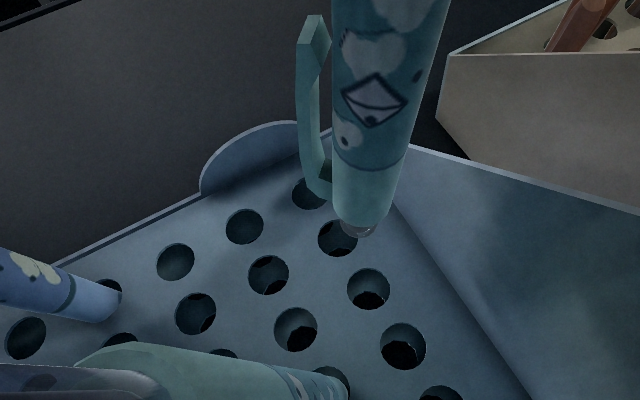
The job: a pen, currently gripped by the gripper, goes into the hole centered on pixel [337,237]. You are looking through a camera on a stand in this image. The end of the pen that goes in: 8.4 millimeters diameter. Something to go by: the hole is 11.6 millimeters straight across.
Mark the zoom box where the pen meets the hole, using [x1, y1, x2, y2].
[250, 80, 510, 340]
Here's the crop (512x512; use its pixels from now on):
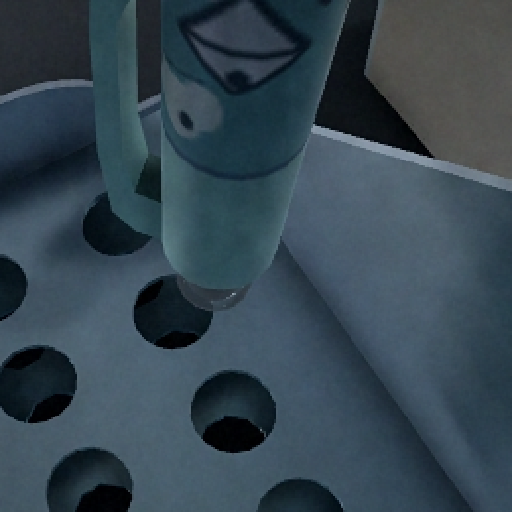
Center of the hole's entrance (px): (172, 310)
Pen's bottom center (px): (213, 280)
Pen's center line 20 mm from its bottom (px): (224, 206)
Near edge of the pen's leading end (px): (215, 316)
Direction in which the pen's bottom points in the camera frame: [0.03, 0.38, 0.92]
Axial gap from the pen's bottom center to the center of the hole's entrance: 30 mm
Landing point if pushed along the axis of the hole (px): (214, 373)
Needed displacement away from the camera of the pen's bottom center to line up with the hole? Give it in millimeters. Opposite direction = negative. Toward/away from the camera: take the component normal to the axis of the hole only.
10
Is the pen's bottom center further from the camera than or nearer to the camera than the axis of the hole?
Nearer
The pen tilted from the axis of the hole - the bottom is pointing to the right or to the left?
Left
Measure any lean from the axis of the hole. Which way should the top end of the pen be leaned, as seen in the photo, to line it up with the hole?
Left
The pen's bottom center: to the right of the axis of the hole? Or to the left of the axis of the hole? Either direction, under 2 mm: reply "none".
Right
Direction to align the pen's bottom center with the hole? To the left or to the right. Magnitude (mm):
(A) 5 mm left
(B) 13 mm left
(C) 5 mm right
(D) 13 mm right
A
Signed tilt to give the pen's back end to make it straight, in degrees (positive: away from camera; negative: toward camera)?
+6°
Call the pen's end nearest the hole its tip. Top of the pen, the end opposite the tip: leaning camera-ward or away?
Camera-ward
